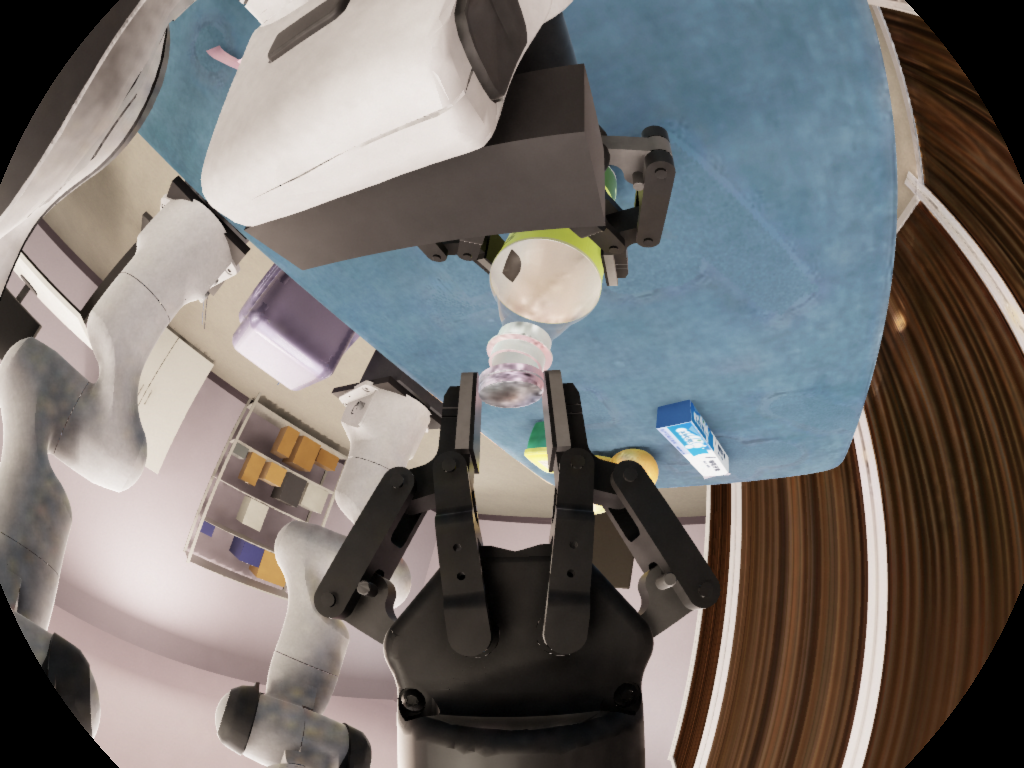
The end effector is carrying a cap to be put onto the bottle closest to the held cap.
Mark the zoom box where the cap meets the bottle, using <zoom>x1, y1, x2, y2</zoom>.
<zoom>470, 320, 590, 440</zoom>
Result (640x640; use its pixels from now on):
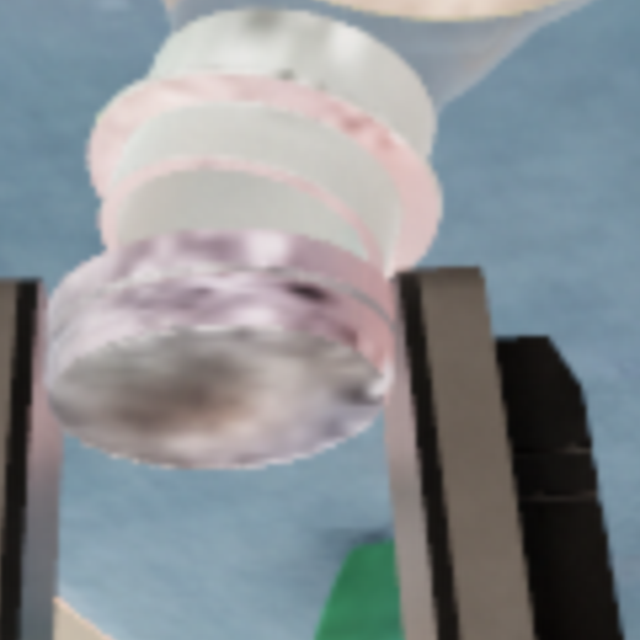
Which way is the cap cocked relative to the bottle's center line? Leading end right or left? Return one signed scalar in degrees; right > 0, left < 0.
-15
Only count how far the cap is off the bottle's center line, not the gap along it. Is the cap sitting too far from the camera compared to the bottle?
No
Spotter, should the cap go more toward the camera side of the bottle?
No
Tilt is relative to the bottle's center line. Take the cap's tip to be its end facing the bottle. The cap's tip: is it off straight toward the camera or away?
Toward, by 3°.
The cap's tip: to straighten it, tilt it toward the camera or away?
Away, by 3°.
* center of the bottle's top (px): (240, 251)
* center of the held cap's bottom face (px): (221, 314)
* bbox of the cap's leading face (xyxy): [46, 226, 397, 389]
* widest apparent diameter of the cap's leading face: 351 px
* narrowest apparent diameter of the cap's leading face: 164 px
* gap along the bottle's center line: 9.0 mm
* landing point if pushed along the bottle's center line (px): (245, 225)
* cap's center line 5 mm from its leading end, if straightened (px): (207, 365)
